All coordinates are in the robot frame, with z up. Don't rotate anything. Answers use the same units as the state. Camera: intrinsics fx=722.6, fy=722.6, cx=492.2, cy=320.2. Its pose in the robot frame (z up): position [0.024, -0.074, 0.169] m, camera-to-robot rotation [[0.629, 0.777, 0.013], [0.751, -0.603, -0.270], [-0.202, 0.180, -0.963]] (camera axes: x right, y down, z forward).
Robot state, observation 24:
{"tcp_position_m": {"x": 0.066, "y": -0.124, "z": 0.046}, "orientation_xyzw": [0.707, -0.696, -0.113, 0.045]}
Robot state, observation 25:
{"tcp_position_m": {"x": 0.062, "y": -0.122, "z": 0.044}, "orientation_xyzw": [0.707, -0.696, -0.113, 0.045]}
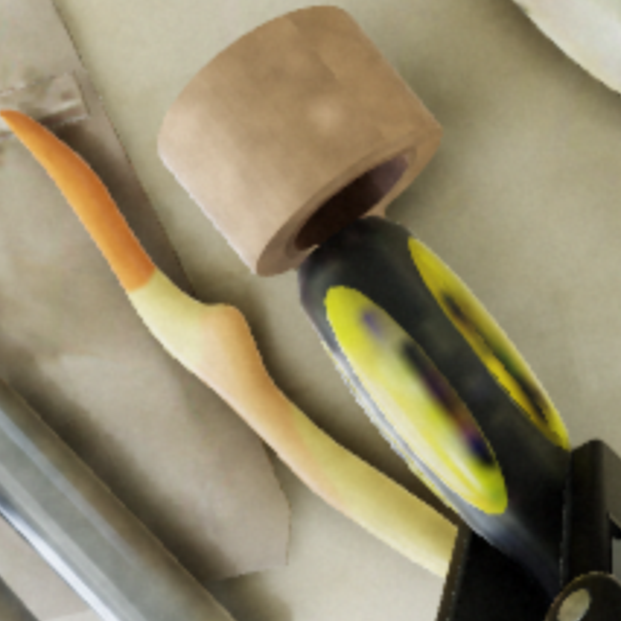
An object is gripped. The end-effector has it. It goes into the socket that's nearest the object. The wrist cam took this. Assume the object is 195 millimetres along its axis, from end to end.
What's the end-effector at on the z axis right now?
0.044 m
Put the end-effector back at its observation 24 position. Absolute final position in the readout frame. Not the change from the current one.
{"x": 0.066, "y": -0.124, "z": 0.046}
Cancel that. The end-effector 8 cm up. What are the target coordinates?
{"x": 0.062, "y": -0.122, "z": 0.124}
